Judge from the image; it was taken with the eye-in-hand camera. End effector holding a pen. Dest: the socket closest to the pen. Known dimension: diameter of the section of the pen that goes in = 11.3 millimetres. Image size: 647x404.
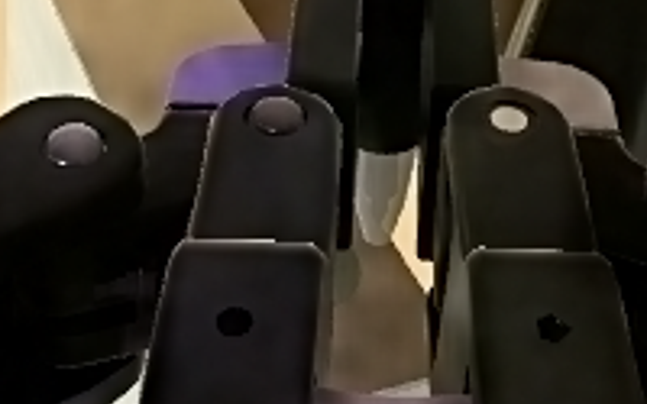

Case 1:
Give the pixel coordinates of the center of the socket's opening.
(300, 267)
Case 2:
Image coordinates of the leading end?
(377, 235)
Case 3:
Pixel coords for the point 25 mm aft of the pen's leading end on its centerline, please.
(385, 75)
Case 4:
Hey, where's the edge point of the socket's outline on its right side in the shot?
(361, 275)
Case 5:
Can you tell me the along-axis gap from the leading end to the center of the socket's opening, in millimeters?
8.7 mm
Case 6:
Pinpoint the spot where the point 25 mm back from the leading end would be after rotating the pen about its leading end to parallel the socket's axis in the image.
(399, 77)
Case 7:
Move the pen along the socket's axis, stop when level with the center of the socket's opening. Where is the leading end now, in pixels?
(370, 287)
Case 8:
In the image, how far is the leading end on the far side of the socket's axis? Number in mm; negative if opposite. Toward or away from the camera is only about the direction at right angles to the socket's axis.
-1.8
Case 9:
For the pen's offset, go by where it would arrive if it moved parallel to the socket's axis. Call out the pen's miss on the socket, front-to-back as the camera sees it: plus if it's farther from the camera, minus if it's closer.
-1.8 mm
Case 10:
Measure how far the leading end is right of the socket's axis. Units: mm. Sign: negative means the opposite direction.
9.5
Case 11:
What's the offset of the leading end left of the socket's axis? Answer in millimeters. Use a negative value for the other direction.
-9.5
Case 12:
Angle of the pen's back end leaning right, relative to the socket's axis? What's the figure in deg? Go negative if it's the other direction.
-3.8
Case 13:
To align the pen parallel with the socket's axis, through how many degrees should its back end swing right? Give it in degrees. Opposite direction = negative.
3.8
